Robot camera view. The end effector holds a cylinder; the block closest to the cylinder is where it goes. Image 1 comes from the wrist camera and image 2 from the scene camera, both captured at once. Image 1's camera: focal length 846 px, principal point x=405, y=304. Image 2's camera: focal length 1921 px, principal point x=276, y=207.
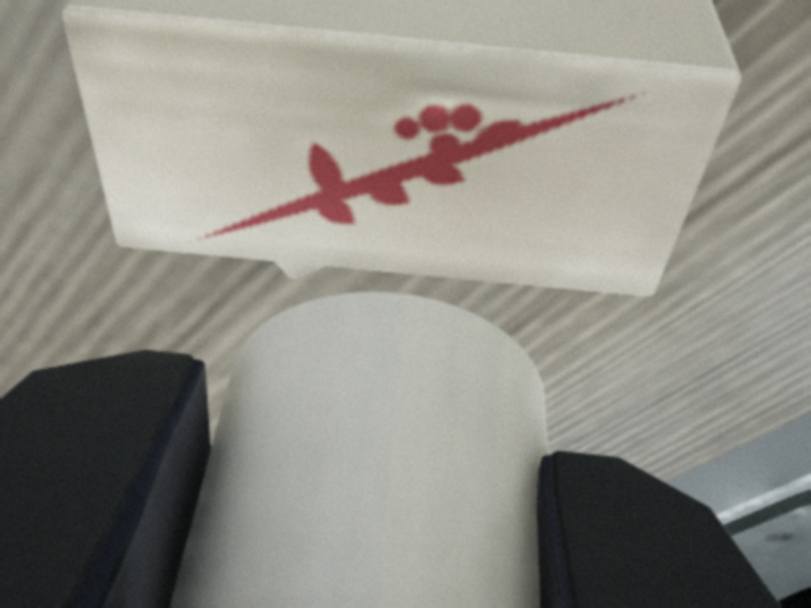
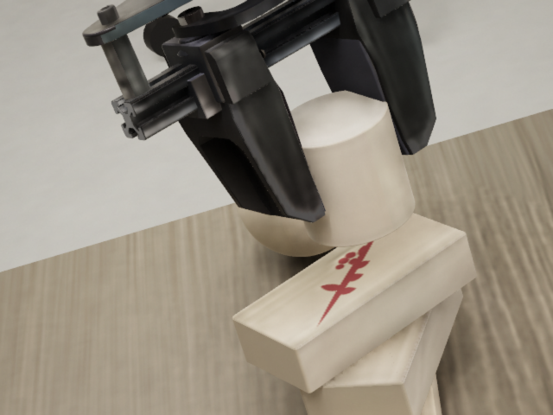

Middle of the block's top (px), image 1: x=392, y=171
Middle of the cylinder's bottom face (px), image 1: x=387, y=400
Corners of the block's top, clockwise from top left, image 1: x=55, y=6, x=747, y=73, x=655, y=300, x=114, y=249
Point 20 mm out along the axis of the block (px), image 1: x=374, y=316
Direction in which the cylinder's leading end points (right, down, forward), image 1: [0.06, -0.71, 0.70]
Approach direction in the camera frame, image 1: [0.07, -0.72, 0.69]
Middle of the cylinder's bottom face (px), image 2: x=360, y=216
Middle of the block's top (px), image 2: x=349, y=274
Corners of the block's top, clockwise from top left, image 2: x=229, y=316, x=398, y=205, x=467, y=231, x=295, y=349
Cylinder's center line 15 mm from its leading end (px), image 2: x=346, y=167
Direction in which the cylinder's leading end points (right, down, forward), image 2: [0.27, 0.85, 0.46]
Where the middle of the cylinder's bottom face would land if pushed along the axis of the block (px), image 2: x=379, y=281
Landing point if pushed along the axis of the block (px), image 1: x=402, y=253

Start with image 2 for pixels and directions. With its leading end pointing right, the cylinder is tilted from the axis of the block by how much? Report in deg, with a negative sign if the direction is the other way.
0

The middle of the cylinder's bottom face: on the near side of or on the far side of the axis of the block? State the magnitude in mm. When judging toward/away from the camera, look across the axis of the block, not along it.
Near side, 8 mm

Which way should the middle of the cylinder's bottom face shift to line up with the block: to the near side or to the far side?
Far side

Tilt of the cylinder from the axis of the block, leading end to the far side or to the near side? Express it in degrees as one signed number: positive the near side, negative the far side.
0
